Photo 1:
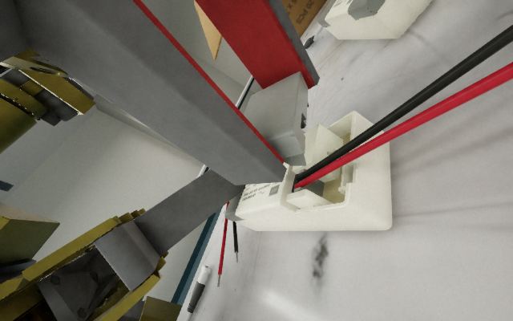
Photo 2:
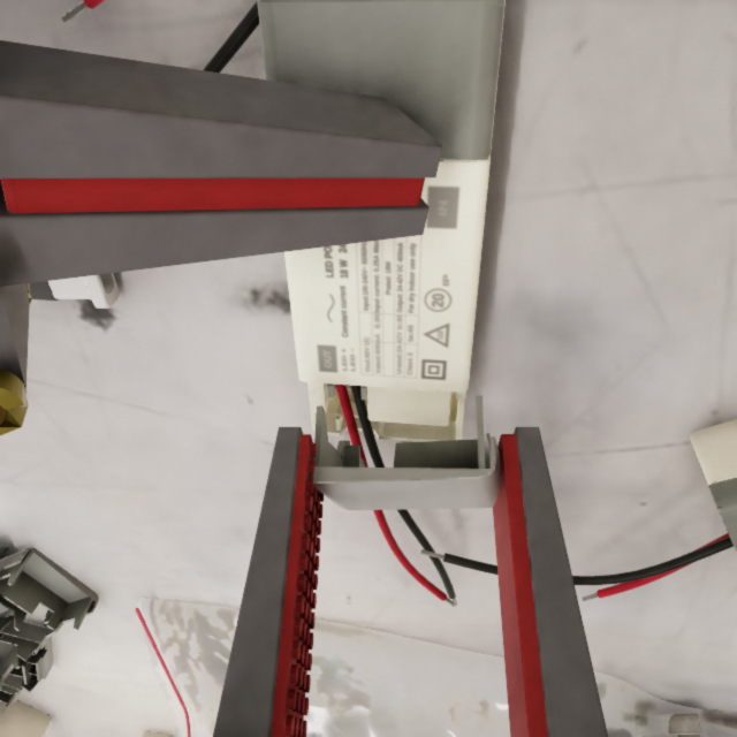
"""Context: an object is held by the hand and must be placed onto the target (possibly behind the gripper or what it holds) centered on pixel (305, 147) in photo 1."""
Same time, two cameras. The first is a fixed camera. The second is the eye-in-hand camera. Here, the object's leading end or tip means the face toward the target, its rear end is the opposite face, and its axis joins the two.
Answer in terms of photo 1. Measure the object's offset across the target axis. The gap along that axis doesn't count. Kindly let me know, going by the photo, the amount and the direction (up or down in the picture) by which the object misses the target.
Down, 2 mm
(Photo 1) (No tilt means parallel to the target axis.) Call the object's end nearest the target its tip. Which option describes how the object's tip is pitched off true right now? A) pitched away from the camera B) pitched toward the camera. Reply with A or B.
A
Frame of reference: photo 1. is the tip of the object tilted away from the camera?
yes
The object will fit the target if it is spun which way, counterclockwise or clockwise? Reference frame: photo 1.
clockwise
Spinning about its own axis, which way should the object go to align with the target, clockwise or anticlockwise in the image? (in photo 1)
It should go clockwise.
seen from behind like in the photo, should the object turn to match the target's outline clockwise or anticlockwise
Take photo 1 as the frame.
clockwise
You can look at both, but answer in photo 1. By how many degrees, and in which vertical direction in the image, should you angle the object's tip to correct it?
20° up
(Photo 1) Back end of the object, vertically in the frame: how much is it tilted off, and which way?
20°, up
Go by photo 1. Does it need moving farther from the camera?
No.
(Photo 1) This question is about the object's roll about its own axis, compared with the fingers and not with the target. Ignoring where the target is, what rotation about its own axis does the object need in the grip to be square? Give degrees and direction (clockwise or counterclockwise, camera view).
12° clockwise
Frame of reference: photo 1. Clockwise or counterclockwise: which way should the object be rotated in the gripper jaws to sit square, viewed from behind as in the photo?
Clockwise
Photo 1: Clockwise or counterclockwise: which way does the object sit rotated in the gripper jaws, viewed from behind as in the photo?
Counterclockwise
